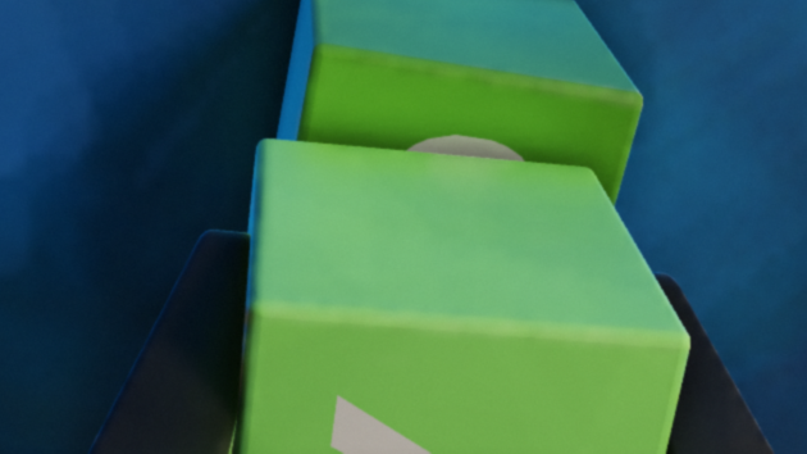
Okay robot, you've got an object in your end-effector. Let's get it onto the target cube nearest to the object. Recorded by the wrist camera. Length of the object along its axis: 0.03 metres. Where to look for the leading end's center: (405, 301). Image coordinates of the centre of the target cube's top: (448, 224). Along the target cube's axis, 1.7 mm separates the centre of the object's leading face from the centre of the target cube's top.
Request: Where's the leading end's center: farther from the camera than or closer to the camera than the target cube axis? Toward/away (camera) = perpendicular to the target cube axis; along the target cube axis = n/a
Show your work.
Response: Leading end at (405, 301), target cube at (448, 224)
Gap along the axis ≈ 1.7 mm
Pushed straight on, it lands at (404, 292)
Its miss has a component of 57.2 px farther from the camera
Scale that way ≈ 9.66 px/mm
Offset = 57.2 / 9.66 = 5.9 mm
=> farther
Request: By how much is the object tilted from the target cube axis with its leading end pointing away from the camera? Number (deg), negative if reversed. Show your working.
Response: If it were straight, the object would be seen about 31° from end-on
It's seen about 29° from end-on
Its tail end leans 31 - 29 = 2° closer to the camera, so its leading end points farther from the camera
=> 2
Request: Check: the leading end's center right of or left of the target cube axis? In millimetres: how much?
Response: 5.3 mm left
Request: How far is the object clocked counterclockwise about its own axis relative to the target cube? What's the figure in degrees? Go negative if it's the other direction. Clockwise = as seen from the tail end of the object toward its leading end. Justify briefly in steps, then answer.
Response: Across its leading end, its midline runs from (241, 288) to (565, 313)
Matched to the target cube, that would run from (243, 279) to (563, 322)
So it's rolled about 4° counterclockwise
=> 4
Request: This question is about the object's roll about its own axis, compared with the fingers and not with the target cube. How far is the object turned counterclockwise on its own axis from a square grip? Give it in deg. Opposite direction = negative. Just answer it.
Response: 1
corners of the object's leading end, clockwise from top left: (257, 134), (594, 164), (538, 451), (227, 430)
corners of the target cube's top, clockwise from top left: (313, 43), (649, 96), (568, 384), (258, 344)
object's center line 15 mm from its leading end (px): (422, 392)
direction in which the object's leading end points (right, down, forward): [-0.06, -0.33, 0.94]
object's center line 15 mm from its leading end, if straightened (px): (421, 397)
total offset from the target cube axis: 7.9 mm
